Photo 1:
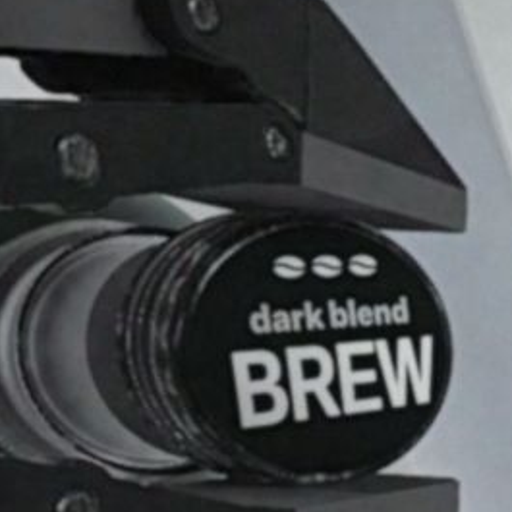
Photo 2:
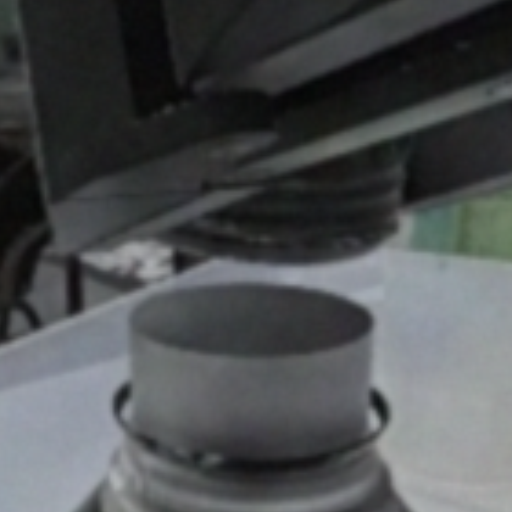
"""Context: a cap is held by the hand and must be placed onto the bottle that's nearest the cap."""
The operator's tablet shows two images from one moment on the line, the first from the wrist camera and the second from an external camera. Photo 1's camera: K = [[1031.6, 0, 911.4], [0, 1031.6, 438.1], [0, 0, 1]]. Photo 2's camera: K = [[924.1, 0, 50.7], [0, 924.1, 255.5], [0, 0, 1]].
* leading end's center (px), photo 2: (247, 222)
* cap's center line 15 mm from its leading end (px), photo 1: (321, 349)

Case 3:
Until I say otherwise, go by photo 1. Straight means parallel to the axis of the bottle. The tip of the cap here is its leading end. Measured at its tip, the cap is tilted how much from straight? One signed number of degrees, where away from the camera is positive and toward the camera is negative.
+7°
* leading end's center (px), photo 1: (269, 347)
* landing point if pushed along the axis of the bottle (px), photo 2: (247, 315)
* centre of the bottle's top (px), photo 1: (216, 350)
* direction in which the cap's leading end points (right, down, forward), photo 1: [-0.82, -0.07, 0.56]
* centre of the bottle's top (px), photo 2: (247, 315)
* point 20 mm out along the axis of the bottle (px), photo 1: (297, 346)
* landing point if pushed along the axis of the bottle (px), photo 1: (216, 350)
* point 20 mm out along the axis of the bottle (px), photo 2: (247, 174)

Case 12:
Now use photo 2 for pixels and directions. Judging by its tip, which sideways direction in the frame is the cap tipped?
Left

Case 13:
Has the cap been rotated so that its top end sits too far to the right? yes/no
yes
